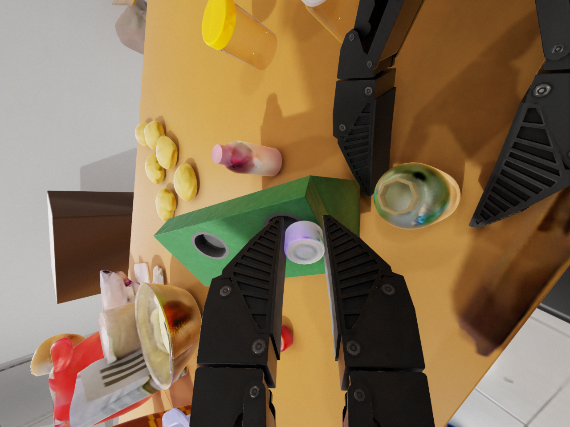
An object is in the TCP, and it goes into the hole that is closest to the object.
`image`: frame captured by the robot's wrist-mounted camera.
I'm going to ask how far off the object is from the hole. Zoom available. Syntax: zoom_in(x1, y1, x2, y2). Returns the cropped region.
zoom_in(220, 140, 360, 280)
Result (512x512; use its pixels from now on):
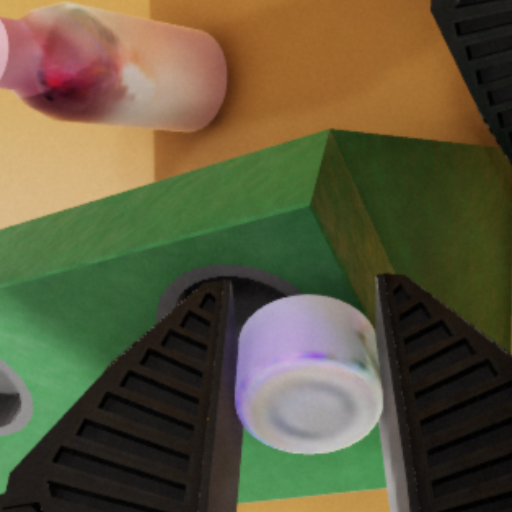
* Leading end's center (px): [307, 342]
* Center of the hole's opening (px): [240, 331]
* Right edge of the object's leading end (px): [374, 352]
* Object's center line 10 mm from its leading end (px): [308, 385]
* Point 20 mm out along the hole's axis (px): [214, 417]
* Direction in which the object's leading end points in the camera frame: [0.05, -0.62, 0.78]
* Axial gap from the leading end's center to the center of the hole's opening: 4.2 mm
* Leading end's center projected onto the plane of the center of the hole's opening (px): [310, 325]
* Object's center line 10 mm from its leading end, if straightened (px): [297, 385]

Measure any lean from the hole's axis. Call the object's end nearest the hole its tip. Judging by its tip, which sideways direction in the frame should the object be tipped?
Right

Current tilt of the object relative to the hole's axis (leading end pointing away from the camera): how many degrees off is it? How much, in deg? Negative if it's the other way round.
2.9

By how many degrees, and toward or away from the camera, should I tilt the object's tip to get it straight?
2.9 degrees, toward the camera.

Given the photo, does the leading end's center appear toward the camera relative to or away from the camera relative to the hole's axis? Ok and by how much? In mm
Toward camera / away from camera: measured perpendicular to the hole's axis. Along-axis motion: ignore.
6.1 mm toward

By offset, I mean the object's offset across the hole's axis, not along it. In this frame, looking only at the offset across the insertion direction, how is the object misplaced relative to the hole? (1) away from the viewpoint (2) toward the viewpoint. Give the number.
2
